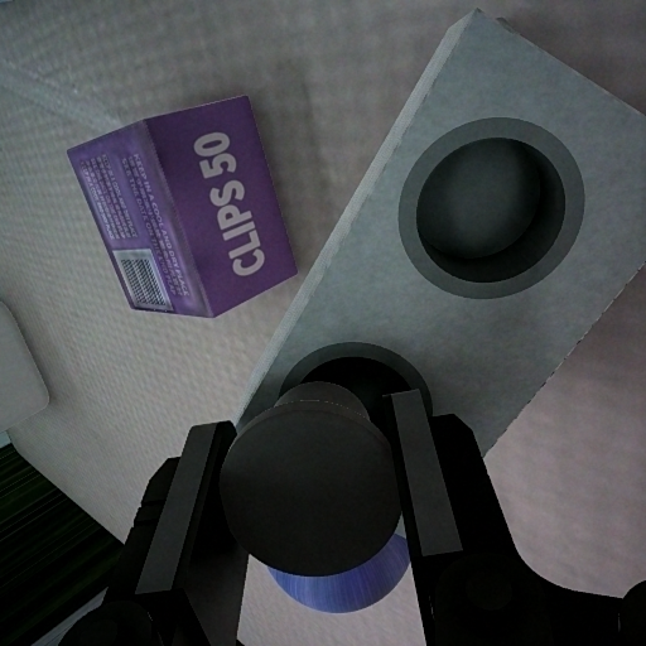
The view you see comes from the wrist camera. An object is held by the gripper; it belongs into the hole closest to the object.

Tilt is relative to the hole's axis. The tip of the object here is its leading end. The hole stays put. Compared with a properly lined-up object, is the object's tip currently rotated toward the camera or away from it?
The tip is rotated 8° away from the camera.
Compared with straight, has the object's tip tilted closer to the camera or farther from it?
Farther from the camera.
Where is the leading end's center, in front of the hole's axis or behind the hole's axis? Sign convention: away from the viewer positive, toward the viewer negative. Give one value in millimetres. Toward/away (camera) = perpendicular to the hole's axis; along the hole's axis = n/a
+3.3
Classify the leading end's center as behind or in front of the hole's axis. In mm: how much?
Behind, 3.3 mm
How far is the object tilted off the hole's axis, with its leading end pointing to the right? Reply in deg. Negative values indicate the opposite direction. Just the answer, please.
-1
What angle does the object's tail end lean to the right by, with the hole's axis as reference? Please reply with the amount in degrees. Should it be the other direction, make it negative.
+1
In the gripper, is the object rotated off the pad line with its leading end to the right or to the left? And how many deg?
0°
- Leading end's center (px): (319, 427)
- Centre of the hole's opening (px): (354, 412)
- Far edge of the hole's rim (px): (348, 463)
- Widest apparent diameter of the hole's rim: 124 px
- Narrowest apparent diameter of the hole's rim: 106 px
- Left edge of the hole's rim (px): (292, 405)
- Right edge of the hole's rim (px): (416, 419)
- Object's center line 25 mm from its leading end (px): (310, 491)
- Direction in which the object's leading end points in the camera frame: [0.06, -0.25, 0.97]
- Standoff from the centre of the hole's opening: 2.0 mm
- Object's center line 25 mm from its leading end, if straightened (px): (307, 509)
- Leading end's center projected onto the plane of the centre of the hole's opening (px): (320, 422)
